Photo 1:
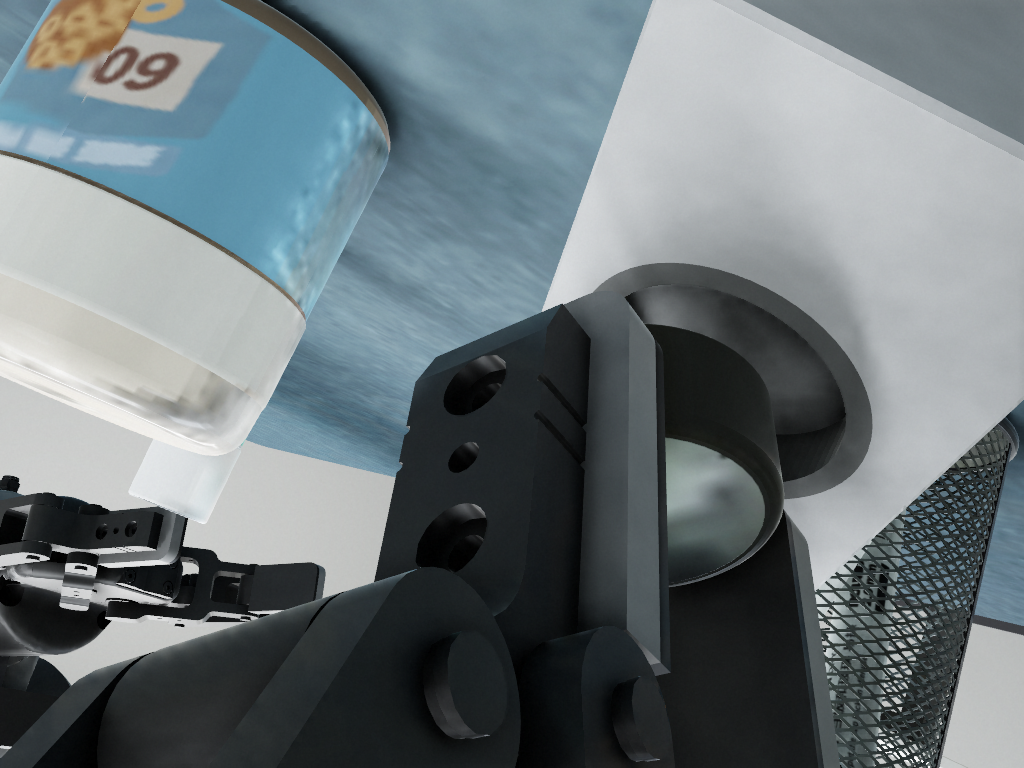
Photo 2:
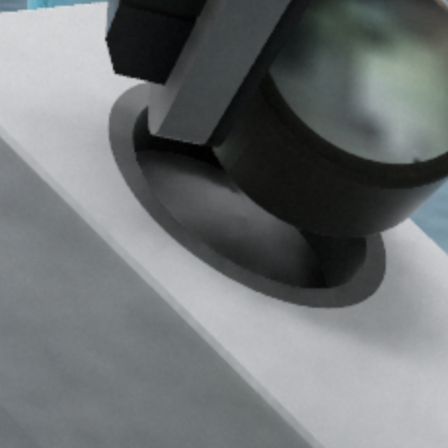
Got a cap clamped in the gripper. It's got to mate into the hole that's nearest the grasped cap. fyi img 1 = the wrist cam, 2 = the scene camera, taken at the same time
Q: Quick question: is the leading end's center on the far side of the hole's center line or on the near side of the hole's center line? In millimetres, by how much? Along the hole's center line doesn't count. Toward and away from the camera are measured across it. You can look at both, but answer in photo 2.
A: 6.1 mm to the far side

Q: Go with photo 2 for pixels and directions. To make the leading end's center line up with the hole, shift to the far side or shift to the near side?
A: Near side

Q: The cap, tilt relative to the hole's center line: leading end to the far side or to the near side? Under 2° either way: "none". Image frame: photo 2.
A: Far side

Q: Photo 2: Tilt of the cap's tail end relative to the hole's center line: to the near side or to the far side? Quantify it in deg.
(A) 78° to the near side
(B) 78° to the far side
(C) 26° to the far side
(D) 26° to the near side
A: D

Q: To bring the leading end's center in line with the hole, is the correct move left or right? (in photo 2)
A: Left
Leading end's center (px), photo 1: (635, 413)
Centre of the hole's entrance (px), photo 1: (713, 390)
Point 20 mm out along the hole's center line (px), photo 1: (642, 514)
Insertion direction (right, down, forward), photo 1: [0.49, -0.66, 0.58]
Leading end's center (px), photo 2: (321, 124)
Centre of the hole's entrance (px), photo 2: (255, 189)
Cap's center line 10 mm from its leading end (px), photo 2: (359, 80)
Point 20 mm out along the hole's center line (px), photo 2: (350, 57)
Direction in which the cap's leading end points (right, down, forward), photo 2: [-0.48, 0.35, 0.81]
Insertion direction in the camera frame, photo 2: [-0.58, 0.65, 0.49]
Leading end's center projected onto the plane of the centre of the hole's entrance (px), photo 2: (282, 178)
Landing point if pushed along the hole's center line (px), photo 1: (666, 363)
